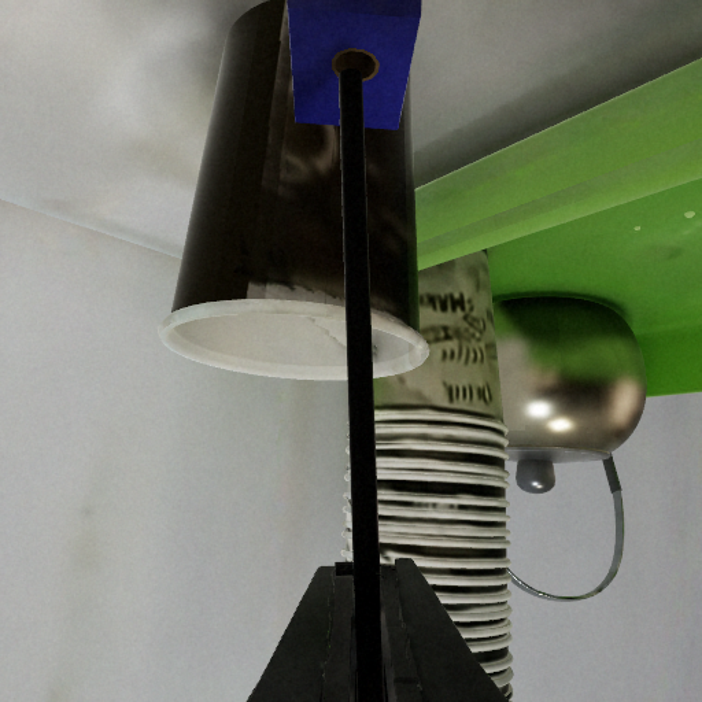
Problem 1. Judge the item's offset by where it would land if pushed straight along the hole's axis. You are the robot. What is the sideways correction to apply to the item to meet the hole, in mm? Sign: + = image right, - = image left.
+0.8 mm

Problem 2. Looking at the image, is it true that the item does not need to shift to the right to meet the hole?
No

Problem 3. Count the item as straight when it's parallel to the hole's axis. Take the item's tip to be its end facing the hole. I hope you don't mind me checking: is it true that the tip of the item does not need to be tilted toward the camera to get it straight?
Yes

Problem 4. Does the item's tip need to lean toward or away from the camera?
It needs to lean away from the camera.

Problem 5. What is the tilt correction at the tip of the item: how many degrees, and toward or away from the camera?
6° away from the camera

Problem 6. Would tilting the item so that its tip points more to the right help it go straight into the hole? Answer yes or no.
yes

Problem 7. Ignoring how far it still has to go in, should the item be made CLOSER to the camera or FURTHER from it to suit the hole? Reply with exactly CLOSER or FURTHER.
FURTHER
